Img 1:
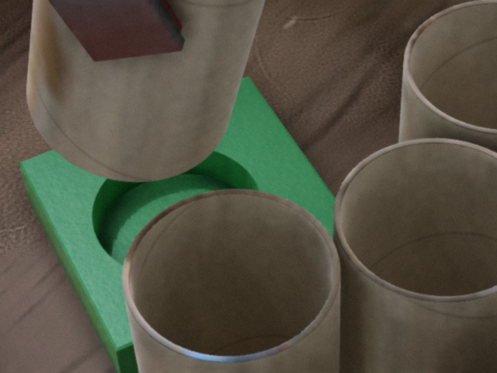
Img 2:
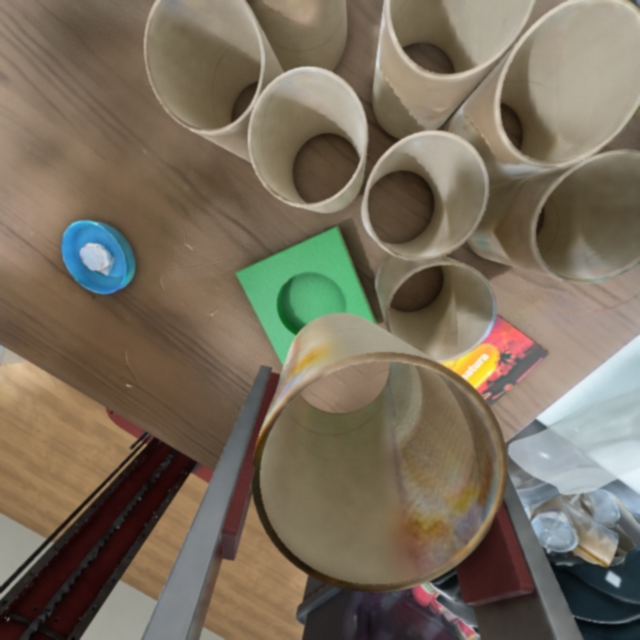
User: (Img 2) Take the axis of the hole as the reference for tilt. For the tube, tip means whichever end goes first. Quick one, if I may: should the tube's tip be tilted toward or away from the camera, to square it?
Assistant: Toward
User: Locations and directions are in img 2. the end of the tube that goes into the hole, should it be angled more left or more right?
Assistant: right
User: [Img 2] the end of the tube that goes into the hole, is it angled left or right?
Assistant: left
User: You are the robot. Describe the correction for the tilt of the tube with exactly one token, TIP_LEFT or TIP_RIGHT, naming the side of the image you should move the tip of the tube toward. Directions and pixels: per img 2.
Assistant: TIP_RIGHT
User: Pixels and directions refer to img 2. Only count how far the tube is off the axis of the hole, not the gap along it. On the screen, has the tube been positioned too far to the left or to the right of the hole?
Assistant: It has been positioned too far to the right.
